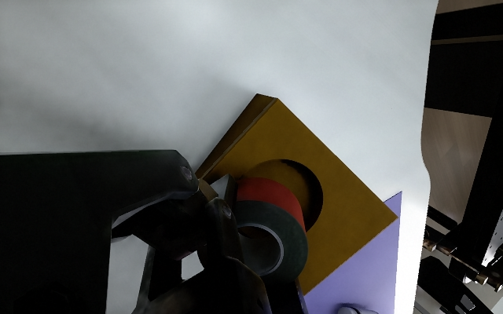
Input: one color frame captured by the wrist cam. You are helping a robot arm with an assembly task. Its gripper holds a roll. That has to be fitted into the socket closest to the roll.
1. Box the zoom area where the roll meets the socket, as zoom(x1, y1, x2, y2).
zoom(130, 94, 350, 314)
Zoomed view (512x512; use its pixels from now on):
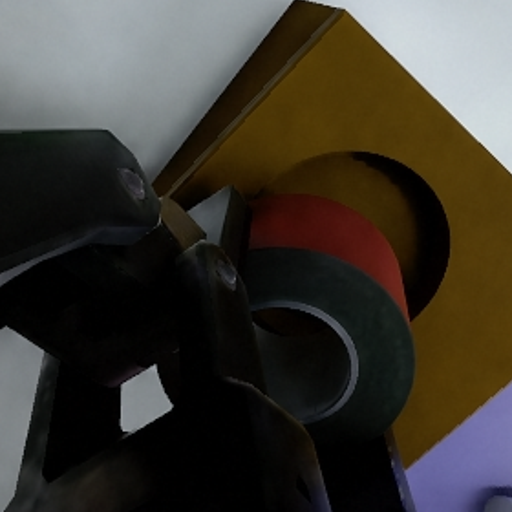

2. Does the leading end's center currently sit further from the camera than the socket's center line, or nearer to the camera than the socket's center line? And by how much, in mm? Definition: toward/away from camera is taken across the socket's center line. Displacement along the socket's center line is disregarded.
4.8 mm further

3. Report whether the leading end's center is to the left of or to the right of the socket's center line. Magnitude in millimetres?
13.5 mm left

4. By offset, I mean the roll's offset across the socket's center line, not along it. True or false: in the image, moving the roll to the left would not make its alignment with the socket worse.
False

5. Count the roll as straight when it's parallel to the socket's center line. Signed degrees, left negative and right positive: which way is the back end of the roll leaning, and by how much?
-6°
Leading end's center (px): [292, 290]
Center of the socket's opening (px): [342, 254]
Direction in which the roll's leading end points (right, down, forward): [0.09, -0.32, 0.94]
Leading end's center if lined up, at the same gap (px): [345, 264]
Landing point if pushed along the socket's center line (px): [291, 279]
